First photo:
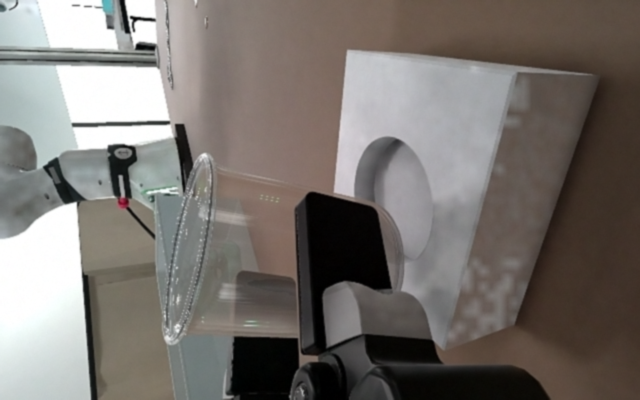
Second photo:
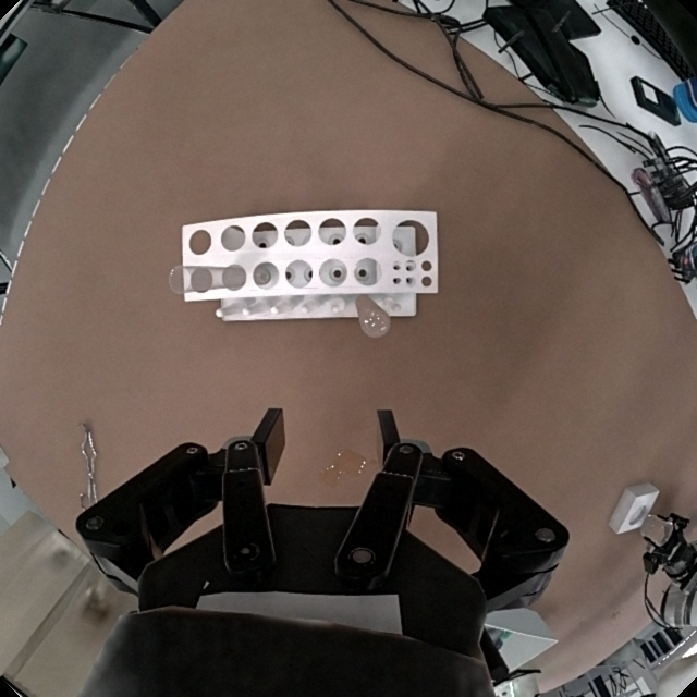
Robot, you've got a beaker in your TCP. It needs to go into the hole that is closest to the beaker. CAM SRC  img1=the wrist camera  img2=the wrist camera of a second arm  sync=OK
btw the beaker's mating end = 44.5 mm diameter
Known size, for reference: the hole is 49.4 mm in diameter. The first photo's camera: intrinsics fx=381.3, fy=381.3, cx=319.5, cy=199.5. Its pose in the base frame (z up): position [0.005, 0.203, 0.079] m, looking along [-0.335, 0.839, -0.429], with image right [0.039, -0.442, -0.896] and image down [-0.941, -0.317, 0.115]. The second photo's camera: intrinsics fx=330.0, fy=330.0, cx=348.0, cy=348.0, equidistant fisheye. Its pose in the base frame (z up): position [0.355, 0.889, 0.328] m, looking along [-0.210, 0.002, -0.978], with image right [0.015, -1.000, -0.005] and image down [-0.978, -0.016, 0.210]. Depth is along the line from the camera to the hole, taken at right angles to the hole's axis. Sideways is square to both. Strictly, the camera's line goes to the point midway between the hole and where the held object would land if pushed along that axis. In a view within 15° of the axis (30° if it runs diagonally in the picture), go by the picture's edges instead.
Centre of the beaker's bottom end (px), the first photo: (365,269)
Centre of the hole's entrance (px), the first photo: (387,201)
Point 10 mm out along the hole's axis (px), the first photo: (365,204)
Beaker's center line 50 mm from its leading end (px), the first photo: (215,249)
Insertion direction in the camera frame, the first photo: [0.90, -0.12, 0.43]
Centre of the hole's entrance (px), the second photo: (637,515)
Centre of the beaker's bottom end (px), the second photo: (646,524)
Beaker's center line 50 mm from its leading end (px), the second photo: (662,532)
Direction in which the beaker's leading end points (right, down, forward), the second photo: [0.08, 0.09, 0.99]
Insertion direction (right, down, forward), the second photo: [0.01, -0.21, 0.98]
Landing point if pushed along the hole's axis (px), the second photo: (640,518)
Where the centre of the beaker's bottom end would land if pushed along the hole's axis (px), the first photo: (416,257)

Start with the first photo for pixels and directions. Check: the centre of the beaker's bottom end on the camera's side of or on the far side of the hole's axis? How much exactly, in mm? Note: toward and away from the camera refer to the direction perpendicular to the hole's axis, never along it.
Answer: Camera's side, 10.1 mm

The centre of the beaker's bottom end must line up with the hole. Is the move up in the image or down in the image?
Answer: Up

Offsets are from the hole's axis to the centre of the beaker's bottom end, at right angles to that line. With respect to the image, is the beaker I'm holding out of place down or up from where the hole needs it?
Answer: down

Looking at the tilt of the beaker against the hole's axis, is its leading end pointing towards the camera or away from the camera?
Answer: Away

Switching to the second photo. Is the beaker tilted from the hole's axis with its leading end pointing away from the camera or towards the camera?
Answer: Away

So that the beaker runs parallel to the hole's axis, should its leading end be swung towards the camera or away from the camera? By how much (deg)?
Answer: Towards, 14°
